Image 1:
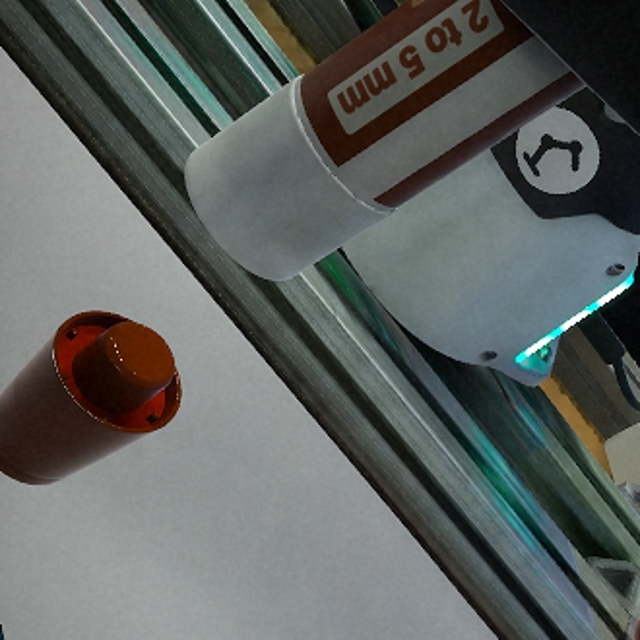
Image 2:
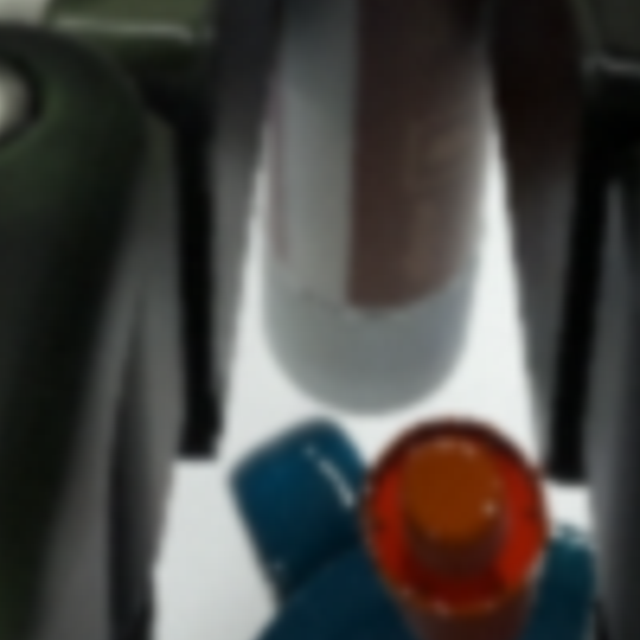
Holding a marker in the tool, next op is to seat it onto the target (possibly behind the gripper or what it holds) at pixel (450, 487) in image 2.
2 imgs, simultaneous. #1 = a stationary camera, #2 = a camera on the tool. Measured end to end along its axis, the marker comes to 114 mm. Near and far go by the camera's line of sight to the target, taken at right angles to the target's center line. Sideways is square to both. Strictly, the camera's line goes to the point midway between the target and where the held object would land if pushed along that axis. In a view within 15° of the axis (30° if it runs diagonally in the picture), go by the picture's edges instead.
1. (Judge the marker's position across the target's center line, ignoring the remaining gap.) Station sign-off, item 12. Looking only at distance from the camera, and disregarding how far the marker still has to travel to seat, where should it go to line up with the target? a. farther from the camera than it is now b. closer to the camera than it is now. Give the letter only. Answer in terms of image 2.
b

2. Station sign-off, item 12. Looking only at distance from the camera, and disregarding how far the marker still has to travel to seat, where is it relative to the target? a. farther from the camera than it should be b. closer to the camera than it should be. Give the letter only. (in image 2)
a

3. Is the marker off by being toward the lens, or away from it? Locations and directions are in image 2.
Away from the lens, 4 mm.

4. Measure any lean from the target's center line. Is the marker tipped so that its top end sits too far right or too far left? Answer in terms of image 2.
right

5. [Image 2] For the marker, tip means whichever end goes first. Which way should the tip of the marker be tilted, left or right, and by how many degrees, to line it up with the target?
Right, 7 degrees

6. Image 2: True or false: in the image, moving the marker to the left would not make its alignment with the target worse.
False

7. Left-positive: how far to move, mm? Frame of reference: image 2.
-5 mm
